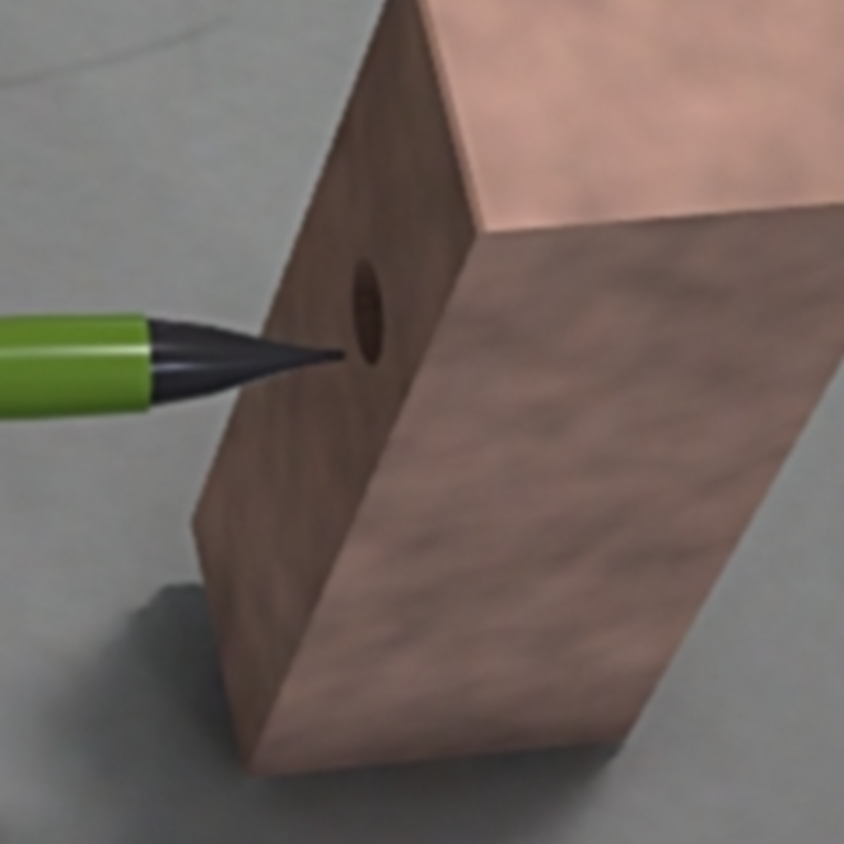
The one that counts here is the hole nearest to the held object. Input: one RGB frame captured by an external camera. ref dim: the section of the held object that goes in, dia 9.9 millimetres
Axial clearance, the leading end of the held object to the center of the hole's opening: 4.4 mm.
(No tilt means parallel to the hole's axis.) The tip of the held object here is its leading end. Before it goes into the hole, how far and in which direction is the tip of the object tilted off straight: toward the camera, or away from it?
7° toward the camera
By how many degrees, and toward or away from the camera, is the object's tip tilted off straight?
7 degrees, toward the camera.
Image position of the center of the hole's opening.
(367, 311)
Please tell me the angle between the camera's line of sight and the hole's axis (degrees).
74°
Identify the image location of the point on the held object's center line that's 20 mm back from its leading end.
(135, 363)
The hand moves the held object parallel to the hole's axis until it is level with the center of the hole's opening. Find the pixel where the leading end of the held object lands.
(389, 351)
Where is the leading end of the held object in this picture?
(344, 355)
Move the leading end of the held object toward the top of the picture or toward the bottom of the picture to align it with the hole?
Up
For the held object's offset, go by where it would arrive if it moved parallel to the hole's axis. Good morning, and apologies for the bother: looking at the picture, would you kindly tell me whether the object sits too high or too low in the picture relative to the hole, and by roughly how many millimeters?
Too low, by 3.9 mm
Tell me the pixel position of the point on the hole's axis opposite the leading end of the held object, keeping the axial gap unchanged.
(323, 315)
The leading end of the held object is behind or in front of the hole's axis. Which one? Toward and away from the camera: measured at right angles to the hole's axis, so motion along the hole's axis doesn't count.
In front
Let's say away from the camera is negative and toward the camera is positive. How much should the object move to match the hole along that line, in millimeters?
-6.2 mm
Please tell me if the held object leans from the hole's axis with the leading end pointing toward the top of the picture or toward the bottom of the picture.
Down
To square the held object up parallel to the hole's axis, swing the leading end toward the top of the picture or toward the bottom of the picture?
Up
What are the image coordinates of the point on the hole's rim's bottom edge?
(372, 367)
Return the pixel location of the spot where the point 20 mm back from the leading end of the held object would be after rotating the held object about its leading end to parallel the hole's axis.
(140, 372)
